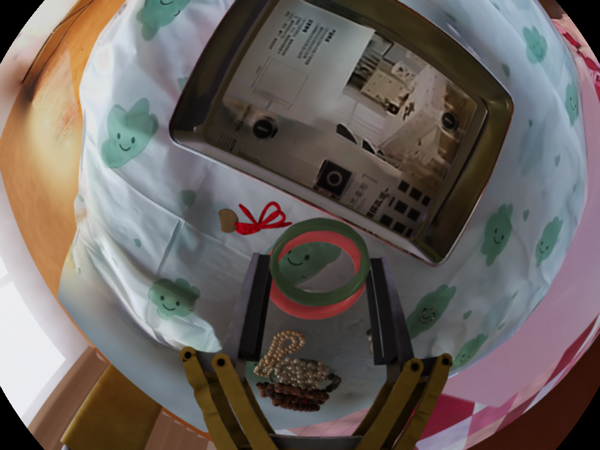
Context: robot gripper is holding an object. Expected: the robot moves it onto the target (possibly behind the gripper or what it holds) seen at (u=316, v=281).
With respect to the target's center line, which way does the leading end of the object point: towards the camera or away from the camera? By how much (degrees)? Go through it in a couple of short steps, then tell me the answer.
Leading end at (319, 260)
10 mm back along its center line: (320, 268)
If it were straight, that would be at (320, 267)
The difference has a component of 1.5 px away from the camera
At about 1.28 px/mm, that's 1.5 / 1.28 = 1.2 mm
Its back end leans asin(1.2 / 10) = 7° that way, so its leading end points towards the camera
Answer: Towards, 7°
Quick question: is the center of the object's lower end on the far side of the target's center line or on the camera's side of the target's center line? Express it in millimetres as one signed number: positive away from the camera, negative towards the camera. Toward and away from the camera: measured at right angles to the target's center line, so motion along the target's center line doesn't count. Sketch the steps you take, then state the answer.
Leading end at (319, 260), target at (316, 281)
Gap along the axis ≈ 7.4 mm
Pushed straight on, it lands at (319, 256)
Its miss has a component of 24.5 px towards the camera
Scale that way ≈ 1.13 px/mm
Offset = 24.5 / 1.13 = 21.7 mm
Answer: -21.7
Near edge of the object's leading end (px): (313, 217)
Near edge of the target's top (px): (309, 232)
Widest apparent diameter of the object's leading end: 94 px
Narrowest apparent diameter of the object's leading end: 78 px
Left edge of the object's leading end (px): (273, 265)
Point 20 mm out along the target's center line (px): (318, 295)
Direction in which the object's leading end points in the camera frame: [0.04, -0.42, 0.91]
